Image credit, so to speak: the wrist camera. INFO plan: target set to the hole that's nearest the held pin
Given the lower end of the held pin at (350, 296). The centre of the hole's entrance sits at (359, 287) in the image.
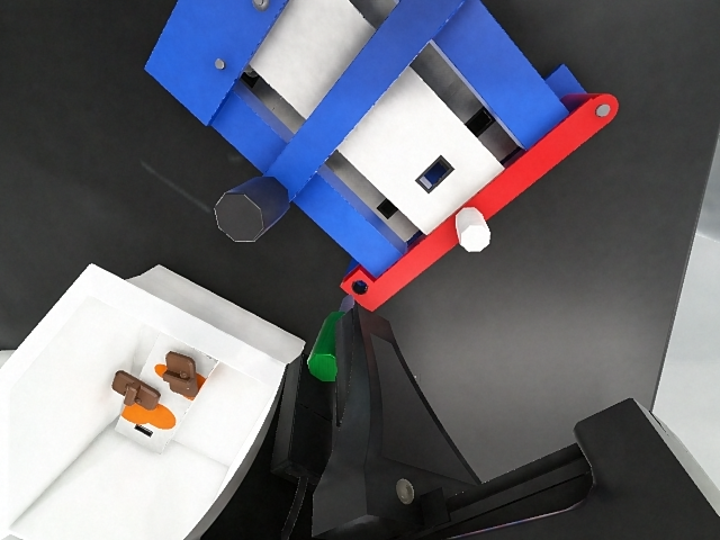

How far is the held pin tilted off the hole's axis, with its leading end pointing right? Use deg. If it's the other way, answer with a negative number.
-1
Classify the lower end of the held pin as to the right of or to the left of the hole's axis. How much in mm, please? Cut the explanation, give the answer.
3.0 mm left
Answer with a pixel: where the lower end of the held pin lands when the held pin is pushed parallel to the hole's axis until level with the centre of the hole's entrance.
(357, 278)
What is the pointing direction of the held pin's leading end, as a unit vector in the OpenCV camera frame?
[0.15, -0.45, 0.88]
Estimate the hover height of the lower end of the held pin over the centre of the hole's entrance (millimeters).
19.5
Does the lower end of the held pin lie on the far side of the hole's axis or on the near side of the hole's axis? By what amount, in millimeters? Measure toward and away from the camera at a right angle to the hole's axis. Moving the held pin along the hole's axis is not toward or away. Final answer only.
4.9 mm to the near side
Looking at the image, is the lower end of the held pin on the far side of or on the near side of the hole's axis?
near side
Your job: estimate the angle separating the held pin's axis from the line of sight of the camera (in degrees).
33
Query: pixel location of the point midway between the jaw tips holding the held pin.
(335, 345)
